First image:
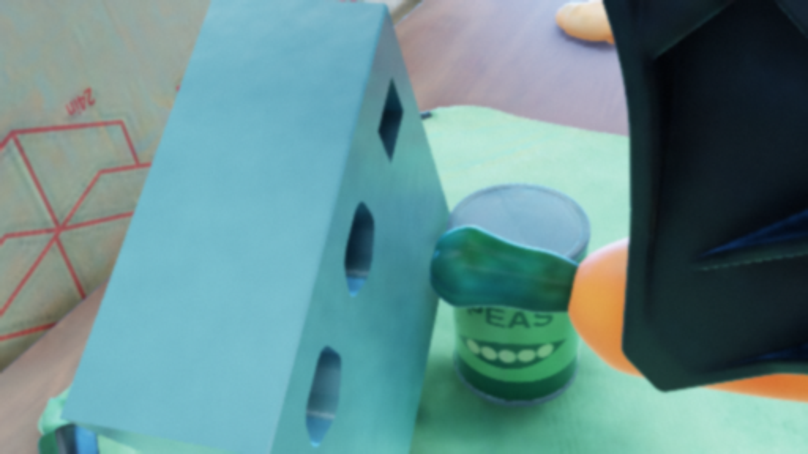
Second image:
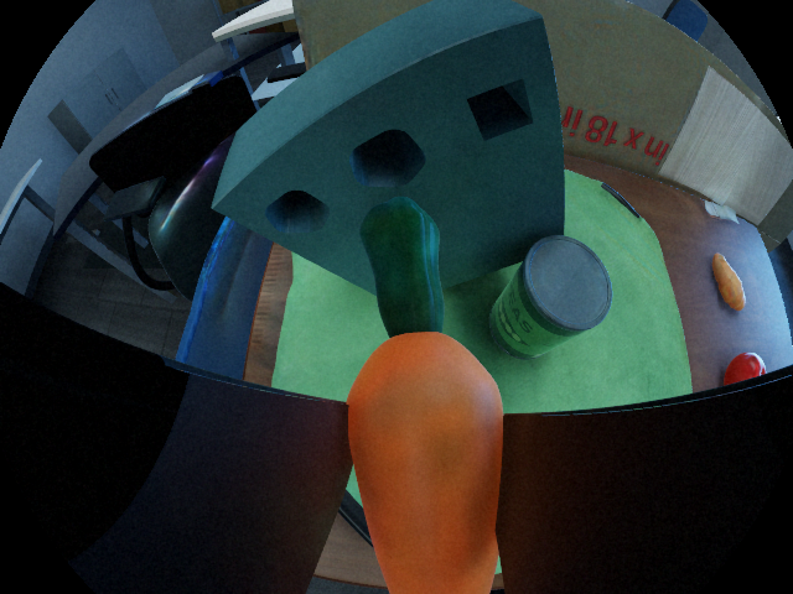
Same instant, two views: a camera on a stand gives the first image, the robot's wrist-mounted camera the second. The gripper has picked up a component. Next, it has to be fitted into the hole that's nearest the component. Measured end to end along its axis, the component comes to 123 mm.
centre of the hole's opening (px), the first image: (360, 248)
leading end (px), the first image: (433, 260)
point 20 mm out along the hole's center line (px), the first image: (448, 258)
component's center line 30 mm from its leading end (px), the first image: (573, 287)
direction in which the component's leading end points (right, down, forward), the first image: [-0.96, -0.18, 0.22]
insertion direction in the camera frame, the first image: [-0.96, -0.11, 0.25]
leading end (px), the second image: (394, 208)
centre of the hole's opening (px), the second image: (388, 161)
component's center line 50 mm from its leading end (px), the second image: (428, 439)
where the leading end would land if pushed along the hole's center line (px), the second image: (385, 162)
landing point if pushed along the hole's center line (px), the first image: (359, 251)
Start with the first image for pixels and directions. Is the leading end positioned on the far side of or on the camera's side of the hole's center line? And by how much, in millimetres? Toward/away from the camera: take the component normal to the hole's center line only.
camera's side, 0.4 mm
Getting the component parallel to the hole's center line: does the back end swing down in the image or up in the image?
up
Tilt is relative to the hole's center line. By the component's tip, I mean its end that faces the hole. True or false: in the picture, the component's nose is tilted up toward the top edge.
True
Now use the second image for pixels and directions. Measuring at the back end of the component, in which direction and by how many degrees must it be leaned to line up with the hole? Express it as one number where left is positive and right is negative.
-2°
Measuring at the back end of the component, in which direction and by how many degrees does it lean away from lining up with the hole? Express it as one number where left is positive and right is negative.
+2°
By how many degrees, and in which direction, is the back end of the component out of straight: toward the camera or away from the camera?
4°, away from the camera
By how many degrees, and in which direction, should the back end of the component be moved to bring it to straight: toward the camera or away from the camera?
4°, toward the camera
